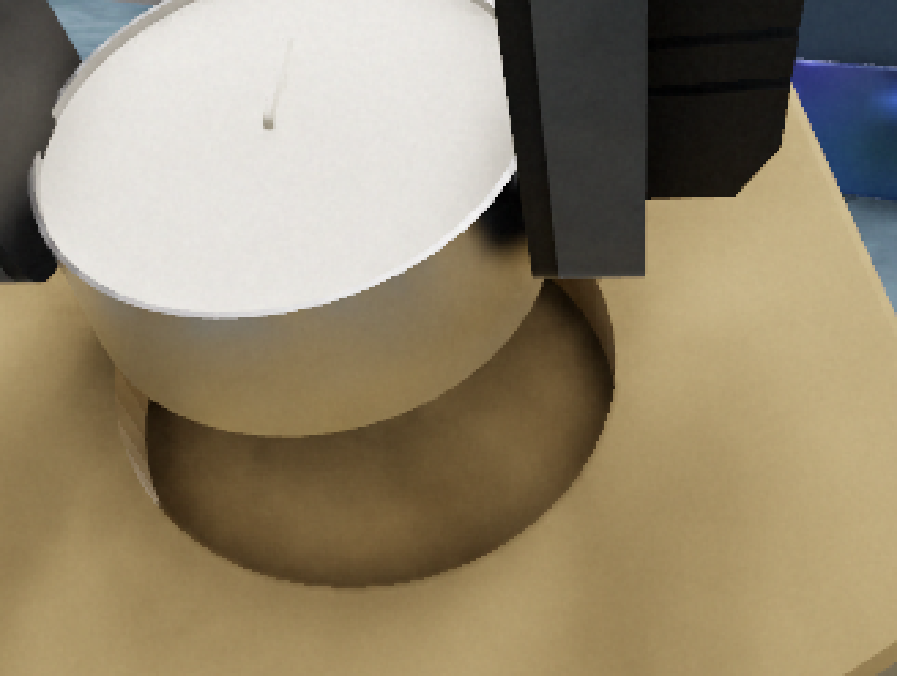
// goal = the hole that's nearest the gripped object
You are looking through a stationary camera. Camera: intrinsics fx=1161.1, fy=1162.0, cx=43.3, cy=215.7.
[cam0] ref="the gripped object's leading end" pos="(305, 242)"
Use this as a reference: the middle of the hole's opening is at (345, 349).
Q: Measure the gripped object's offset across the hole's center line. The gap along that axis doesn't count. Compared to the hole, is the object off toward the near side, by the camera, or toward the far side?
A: Toward the far side, 7 mm.
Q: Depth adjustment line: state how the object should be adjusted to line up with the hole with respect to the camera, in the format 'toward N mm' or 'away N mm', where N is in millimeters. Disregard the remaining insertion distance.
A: toward 7 mm
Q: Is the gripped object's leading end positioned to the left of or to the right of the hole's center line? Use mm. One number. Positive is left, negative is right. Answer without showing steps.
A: 0
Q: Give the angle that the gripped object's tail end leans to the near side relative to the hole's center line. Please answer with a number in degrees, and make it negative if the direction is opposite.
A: -4
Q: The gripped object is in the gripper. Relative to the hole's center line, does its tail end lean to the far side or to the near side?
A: Far side
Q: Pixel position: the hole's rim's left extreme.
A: (117, 419)
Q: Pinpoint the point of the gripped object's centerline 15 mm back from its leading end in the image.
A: (264, 114)
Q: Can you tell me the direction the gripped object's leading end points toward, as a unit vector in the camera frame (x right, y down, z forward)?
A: [0.36, 0.66, 0.67]
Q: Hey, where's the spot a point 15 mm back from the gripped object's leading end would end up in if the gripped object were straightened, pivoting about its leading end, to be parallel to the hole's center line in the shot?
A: (263, 123)
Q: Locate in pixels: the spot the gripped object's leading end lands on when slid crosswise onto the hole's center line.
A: (330, 307)
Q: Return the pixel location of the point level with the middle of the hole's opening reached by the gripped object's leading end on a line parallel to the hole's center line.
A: (320, 286)
